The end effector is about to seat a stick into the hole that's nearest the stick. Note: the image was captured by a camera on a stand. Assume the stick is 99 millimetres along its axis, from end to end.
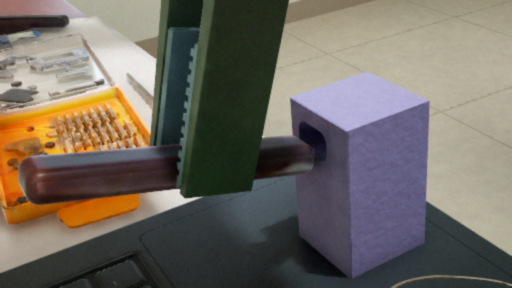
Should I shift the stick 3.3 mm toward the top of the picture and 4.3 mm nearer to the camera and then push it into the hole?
Not yet. Tilt the stick's rear end 12° toward the bottom of the picture and 8° further from the camera, pivoting on its leading end. Then make that move, and guide it straight in.

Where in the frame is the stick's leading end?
(305,153)

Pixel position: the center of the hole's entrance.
(312,141)

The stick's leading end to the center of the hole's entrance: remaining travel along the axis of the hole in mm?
2.0 mm

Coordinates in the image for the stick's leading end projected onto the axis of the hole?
(307,142)

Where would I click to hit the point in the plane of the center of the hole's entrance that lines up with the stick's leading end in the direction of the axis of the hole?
(310,151)

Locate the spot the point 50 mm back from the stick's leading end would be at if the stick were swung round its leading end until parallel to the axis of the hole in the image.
(179,201)
